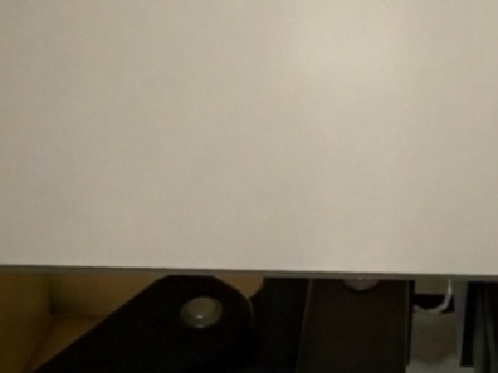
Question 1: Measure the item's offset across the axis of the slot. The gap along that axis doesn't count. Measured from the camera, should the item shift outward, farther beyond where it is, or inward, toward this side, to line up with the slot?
Outward
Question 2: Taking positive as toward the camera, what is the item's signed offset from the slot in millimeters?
+4.2 mm
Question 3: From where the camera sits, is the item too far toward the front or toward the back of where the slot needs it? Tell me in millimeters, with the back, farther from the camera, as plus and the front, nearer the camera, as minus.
-4.2 mm
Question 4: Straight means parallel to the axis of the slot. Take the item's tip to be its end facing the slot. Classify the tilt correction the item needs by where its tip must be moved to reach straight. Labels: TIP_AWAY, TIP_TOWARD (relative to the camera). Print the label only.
TIP_AWAY
